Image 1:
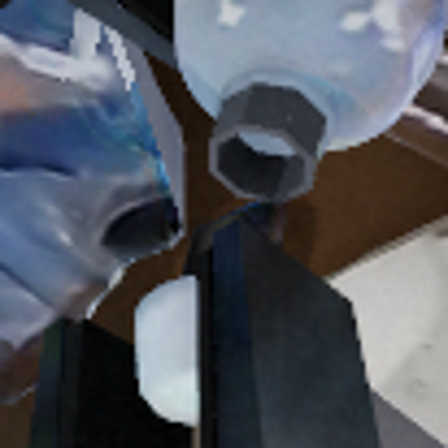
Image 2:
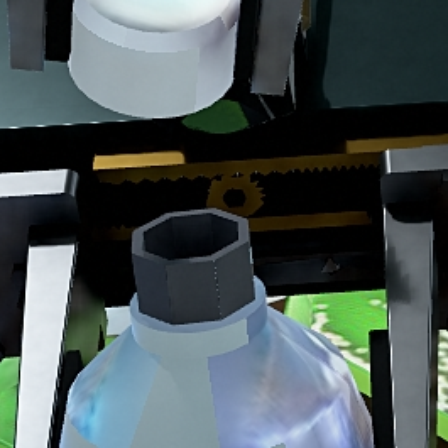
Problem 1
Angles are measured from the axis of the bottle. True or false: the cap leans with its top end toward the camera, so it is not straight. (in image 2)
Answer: True
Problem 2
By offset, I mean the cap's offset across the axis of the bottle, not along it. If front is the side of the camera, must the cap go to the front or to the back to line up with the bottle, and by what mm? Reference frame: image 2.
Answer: To the back, 1 mm.
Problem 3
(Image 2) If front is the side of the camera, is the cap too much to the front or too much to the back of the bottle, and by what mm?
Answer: Too much to the front, 1 mm.
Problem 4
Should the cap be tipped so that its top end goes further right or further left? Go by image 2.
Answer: left
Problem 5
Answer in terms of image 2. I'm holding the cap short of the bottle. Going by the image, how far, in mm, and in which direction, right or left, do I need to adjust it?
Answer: 2 mm, right
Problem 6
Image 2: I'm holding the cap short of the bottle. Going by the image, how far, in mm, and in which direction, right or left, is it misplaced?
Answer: 2 mm, left
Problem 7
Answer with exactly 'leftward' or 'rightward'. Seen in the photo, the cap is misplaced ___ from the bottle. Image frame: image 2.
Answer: leftward
